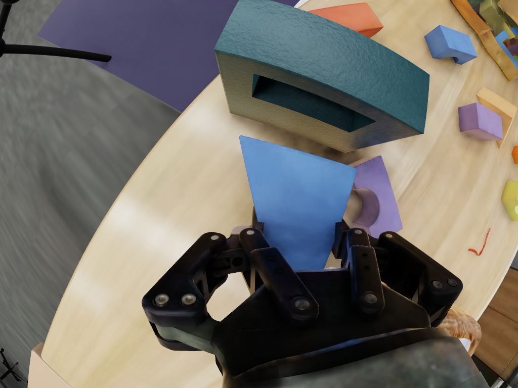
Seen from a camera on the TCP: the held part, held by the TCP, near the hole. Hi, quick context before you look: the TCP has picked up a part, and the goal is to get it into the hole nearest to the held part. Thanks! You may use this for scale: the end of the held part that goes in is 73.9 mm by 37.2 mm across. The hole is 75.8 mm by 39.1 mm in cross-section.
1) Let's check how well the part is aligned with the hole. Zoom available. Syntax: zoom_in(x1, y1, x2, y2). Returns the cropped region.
zoom_in(140, 20, 430, 310)
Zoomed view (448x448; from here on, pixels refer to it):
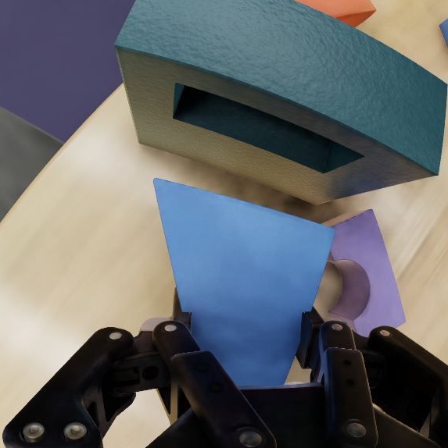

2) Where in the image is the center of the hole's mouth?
[262, 132]

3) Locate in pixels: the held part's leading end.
[241, 202]

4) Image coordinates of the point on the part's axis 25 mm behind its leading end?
[226, 258]

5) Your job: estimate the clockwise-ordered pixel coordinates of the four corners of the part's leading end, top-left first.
[153, 176], [336, 229], [305, 222], [158, 181]

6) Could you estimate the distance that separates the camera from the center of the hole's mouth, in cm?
15.1 cm

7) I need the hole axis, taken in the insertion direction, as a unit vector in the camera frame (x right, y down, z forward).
[0.31, -0.95, -0.05]

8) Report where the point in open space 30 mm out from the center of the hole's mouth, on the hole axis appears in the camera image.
[241, 200]

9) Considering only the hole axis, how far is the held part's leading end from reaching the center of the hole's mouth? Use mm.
29 mm

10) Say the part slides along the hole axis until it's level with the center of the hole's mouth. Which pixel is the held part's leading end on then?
[260, 140]

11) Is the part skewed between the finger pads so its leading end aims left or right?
right

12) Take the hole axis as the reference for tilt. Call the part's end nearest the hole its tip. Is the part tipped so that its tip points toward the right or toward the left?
Its tip points toward the left.

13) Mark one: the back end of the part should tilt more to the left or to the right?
left

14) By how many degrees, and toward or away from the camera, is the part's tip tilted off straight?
8 degrees, toward the camera.

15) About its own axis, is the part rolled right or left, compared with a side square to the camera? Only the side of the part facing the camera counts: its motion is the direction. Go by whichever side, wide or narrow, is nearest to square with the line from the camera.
right

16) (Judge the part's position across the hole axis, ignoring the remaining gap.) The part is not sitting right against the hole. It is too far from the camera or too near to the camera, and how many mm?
Too far from the camera, by 10 mm.

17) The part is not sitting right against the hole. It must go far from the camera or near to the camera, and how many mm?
Near to the camera, by 10 mm.
